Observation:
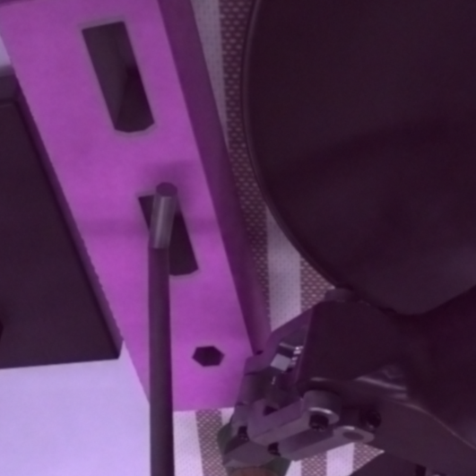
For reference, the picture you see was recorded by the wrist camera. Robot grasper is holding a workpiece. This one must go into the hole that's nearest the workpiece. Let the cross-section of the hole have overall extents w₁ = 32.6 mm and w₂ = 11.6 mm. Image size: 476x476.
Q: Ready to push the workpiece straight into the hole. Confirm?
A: Not yet. Tilt the workpiece's back end 8° left and 6° to the near side, pivoting on its leading end. Twist it 21° counterclockwise, as seen from its back end. Move the workpiece 0.34 cm right and 1.26 cm to the far side. Then push it straight in.

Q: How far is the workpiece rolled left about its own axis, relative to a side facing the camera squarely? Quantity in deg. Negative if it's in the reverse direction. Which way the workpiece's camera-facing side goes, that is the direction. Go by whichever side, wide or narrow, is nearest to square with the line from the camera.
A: -7
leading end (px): [161, 215]
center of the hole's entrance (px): [169, 236]
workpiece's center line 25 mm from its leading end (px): [163, 281]
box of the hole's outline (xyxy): [137, 192, 198, 275]
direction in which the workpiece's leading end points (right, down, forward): [0.01, -0.82, 0.57]
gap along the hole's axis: 0.59 cm
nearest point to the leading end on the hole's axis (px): [167, 249]
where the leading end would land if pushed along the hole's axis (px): [163, 202]
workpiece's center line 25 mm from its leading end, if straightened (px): [151, 273]
